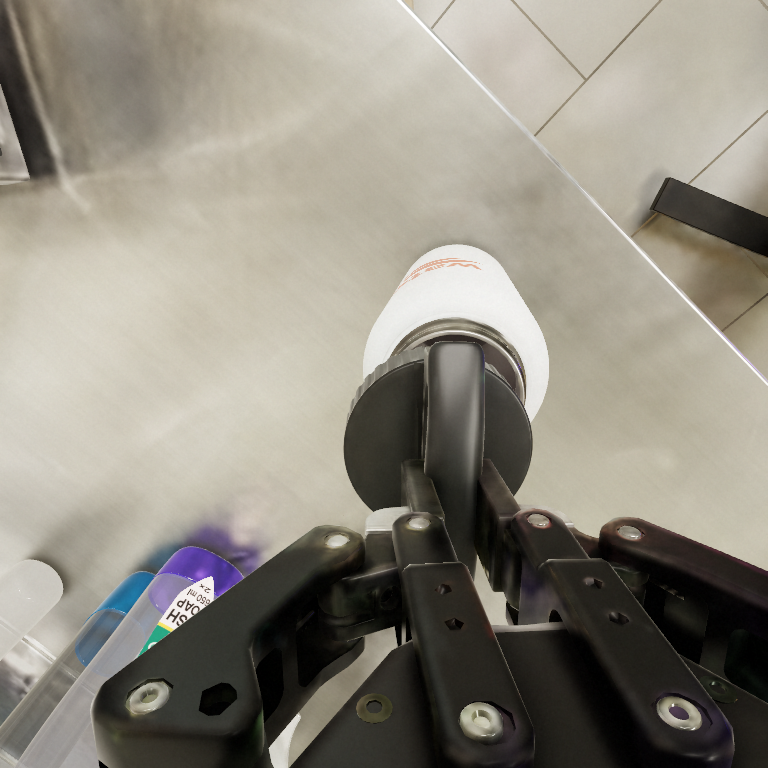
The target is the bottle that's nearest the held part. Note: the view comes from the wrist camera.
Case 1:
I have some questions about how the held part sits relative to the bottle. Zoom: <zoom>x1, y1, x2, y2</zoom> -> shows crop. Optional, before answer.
<zoom>290, 240, 600, 550</zoom>
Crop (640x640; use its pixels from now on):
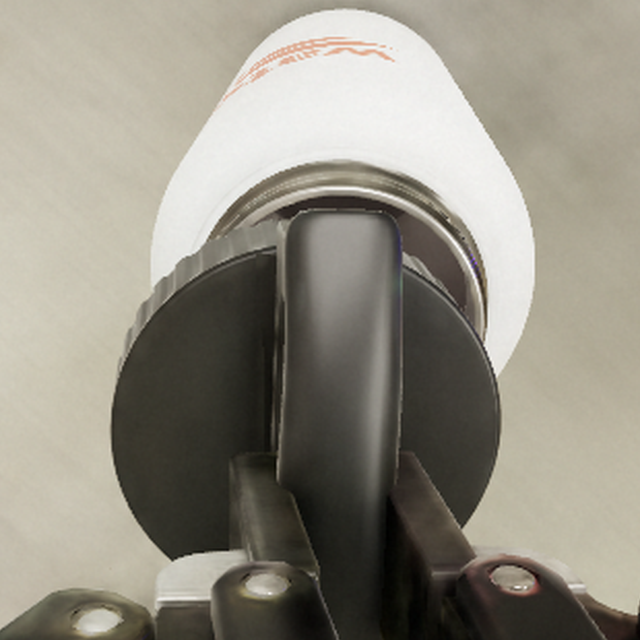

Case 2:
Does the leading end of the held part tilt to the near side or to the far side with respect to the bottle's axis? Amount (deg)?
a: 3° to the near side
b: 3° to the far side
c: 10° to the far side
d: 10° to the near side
b

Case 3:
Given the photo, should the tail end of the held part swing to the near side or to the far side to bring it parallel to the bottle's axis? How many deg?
far side, 3°

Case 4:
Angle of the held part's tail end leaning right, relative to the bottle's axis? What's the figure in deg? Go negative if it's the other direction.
7

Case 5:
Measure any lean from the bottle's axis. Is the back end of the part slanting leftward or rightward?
It slants rightward.

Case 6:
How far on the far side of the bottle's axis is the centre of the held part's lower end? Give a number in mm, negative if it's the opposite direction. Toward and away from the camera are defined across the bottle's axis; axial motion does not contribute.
6.1

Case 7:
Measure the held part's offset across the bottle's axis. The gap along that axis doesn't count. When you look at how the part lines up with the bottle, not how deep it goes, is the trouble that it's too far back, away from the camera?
Yes

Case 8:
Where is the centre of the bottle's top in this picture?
[337, 327]

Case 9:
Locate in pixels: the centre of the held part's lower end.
[295, 394]

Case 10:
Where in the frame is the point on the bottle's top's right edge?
[485, 336]

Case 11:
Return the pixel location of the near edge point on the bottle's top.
[347, 185]

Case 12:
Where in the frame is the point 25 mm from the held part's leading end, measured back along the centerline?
[309, 445]

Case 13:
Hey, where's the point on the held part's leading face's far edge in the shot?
[287, 557]

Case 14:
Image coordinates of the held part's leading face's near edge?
[303, 216]

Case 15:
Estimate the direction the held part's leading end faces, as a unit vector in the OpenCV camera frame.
[-0.01, -0.27, 0.96]

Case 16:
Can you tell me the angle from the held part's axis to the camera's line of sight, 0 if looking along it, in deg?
21°

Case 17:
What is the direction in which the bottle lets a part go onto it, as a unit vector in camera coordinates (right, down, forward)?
[0.12, -0.32, 0.94]

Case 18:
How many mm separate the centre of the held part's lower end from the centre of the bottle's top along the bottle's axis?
21.8 mm

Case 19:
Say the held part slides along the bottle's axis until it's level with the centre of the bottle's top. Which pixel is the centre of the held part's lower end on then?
[299, 352]
